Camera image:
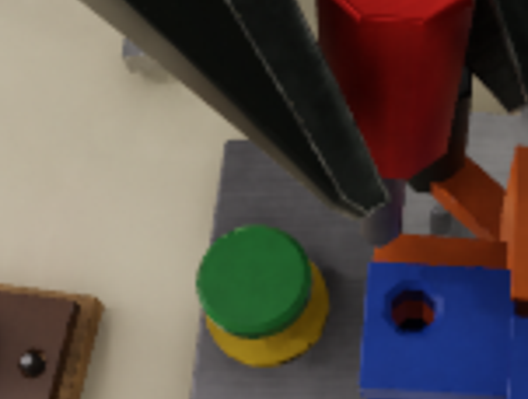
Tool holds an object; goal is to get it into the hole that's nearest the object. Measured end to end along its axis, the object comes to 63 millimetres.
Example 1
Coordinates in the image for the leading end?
(378, 241)

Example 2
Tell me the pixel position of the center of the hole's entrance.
(412, 307)

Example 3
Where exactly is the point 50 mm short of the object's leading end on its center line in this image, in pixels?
(392, 46)

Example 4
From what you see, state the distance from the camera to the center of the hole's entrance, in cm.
14.0 cm

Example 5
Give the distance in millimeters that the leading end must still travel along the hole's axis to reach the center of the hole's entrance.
7.5 mm

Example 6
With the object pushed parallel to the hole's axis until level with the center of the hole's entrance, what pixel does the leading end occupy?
(380, 259)

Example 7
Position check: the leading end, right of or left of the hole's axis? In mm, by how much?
left, 4.9 mm

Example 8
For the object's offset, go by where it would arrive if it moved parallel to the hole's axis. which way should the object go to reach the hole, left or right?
right

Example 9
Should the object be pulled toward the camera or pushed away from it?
pulled

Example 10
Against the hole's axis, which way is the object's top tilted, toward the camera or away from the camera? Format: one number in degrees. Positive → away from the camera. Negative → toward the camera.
1

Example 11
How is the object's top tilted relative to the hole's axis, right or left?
right
